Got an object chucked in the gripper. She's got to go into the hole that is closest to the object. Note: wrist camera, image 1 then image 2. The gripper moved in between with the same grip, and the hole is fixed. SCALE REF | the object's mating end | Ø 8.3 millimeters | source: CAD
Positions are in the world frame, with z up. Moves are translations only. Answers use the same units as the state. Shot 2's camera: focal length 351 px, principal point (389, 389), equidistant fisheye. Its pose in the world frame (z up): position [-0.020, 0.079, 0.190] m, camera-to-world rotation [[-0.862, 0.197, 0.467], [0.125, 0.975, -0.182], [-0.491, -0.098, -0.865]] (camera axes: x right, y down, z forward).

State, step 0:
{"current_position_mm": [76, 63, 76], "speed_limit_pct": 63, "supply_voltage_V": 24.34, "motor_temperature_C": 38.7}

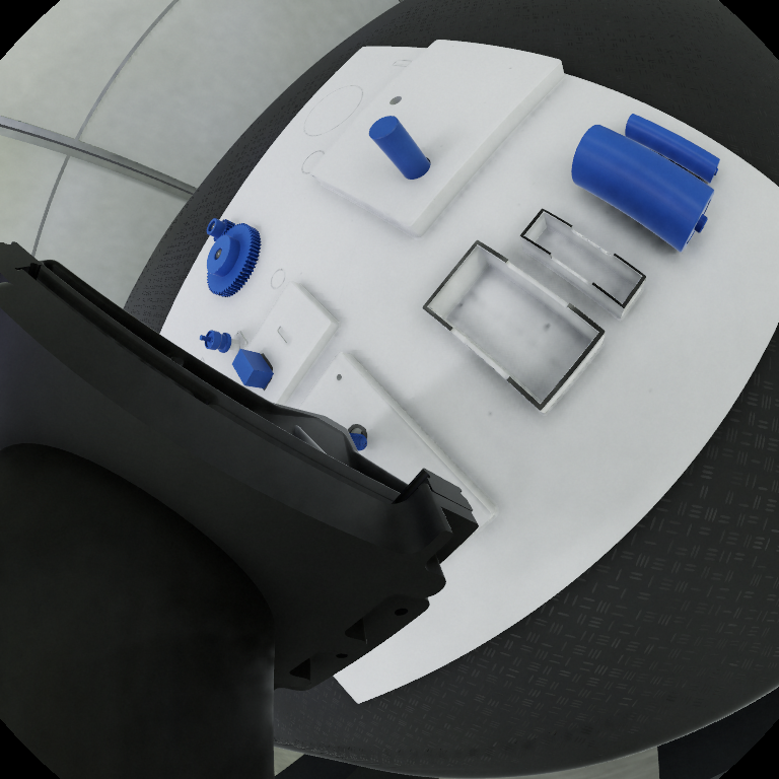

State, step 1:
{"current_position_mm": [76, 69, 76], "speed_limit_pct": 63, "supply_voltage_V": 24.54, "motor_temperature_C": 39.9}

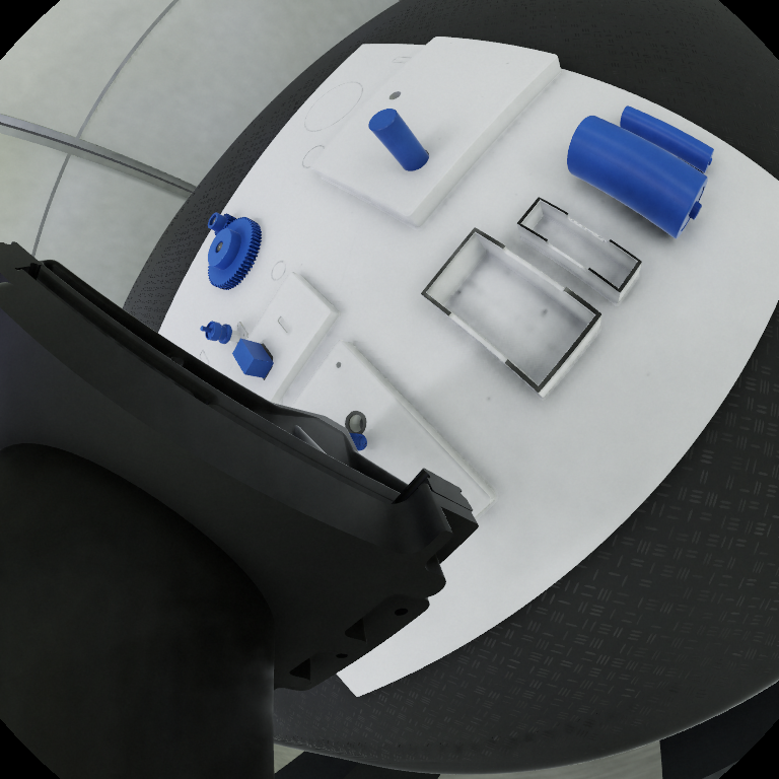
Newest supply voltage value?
24.54 V
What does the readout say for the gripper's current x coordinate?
76 mm
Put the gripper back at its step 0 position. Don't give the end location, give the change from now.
[0, -6, 0]
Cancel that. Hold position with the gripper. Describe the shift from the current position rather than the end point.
[0, 0, 0]
